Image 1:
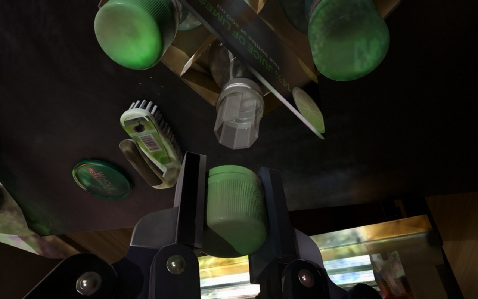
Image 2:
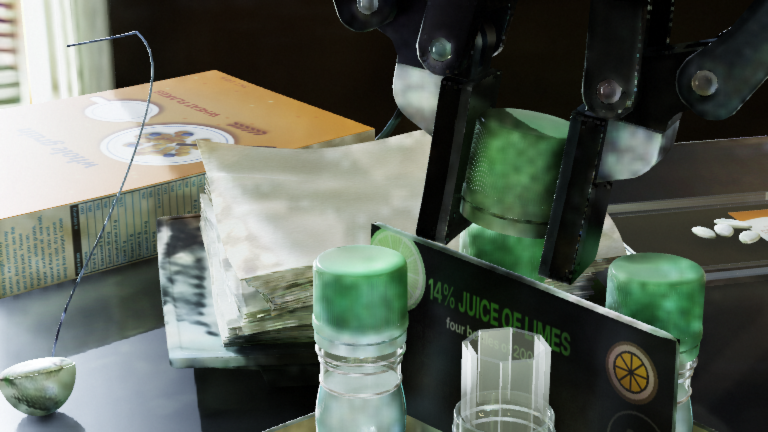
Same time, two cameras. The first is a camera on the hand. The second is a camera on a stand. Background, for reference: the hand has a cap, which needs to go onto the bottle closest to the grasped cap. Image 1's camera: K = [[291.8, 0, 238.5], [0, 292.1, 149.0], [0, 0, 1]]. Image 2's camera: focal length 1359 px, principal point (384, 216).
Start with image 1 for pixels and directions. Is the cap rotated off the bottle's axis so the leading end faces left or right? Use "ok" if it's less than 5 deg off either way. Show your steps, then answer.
Leading end at (228, 187)
20 mm back along its center line: (230, 233)
If it were straight, that would be at (221, 234)
The difference has a component of 9.3 px right
At about 2.99 px/mm, that's 9.3 / 2.99 = 3.1 mm
Its back end leans asin(3.1 / 20) = 9° that way, so its leading end points left
Answer: left
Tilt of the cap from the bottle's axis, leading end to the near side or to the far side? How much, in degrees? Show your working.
If it were straight, the cap would be seen about 52° from end-on
It's seen about 50° from end-on
Its back end leans 52 - 50 = 2° to the near side, so its leading end points to the far side
Answer: far side, 2 deg
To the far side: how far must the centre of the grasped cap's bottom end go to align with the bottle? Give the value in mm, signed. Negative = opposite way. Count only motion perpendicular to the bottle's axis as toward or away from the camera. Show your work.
Image 1: leading end at (228, 187), bottle at (235, 133)
Image 2: leading end at (513, 219), bottle at (506, 345)
Let g be the gap along the axis, d the offset away from image 1's camera, and s the offset to the right in image 1
s ≈ 0.6 mm
In image 1 it looks 20.7 mm out along the axis: 0.66 g + 0.75 d = 20.7
In image 2 it looks 28.4 mm out along the axis: 0.91 g - 0.42 d - 0.04 s = 28.4
Solving: g = 31.3 mm, d = 0.1 mm
Answer: -0.1
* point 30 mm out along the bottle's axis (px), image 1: (227, 184)
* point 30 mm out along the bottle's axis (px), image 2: (510, 224)
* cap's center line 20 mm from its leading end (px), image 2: (530, 134)
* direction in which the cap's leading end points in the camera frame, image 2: [-0.16, 0.94, 0.31]
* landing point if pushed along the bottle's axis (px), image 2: (508, 345)
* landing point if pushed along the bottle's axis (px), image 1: (237, 134)
